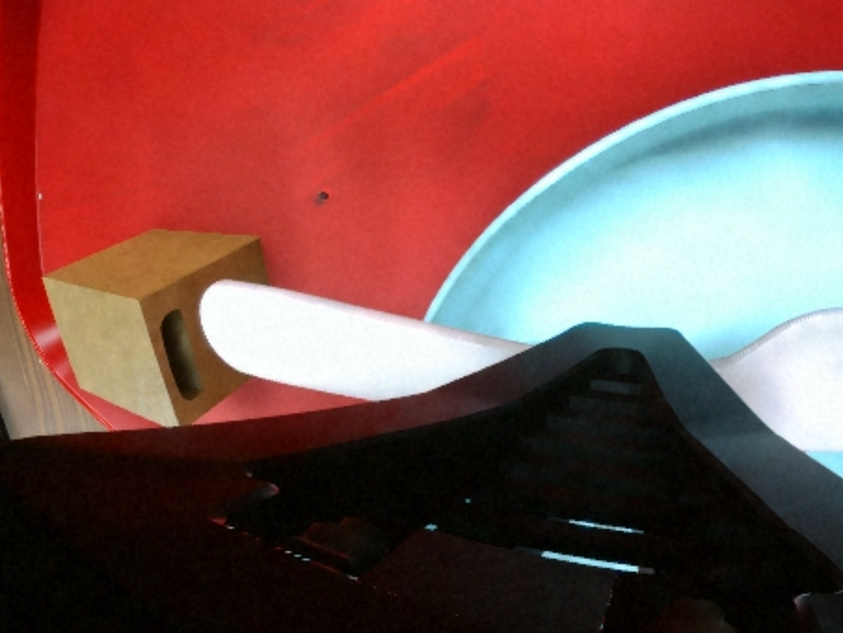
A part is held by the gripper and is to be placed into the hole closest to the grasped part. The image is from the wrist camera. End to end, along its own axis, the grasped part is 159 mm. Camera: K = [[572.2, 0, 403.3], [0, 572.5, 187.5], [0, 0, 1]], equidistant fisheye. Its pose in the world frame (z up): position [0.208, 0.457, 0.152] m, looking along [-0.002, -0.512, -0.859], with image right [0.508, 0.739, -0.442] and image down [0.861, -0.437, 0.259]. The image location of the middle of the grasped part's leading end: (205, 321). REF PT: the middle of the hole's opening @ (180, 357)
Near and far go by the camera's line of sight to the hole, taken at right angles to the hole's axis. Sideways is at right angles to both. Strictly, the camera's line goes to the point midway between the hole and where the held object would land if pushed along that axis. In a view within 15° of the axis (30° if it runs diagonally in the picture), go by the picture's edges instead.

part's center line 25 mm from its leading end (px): (290, 339)
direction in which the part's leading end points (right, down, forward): [-0.88, 0.00, 0.47]
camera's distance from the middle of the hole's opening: 15.3 cm
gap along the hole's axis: 17.2 mm
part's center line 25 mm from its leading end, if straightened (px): (291, 338)
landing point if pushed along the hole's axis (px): (159, 311)
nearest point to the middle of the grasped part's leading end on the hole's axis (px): (227, 370)
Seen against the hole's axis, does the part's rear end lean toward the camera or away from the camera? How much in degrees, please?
toward, 1°
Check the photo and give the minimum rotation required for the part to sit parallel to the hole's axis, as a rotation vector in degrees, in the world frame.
[-1, 0, 0]
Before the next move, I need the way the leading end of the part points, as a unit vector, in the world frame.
[-0.45, -0.89, -0.01]
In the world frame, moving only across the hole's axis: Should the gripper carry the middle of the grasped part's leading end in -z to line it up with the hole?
yes
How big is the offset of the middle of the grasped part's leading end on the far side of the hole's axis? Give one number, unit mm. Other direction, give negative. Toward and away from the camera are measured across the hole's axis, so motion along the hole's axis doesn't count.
-10.6
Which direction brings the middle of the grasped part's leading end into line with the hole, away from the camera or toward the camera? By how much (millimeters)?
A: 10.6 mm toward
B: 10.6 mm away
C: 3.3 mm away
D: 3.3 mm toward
B
